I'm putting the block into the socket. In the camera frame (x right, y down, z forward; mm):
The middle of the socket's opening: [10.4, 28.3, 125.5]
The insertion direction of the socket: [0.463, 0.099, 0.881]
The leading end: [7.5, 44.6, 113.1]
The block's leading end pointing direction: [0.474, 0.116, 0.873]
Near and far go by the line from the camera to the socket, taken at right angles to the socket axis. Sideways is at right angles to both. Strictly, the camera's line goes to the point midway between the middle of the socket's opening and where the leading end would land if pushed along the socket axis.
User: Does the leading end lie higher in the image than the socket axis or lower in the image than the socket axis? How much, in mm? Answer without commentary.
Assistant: lower, 16.9 mm
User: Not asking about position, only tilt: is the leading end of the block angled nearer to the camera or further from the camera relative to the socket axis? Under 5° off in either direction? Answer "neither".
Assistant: neither
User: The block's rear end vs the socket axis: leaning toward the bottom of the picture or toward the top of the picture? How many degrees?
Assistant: up, 1°
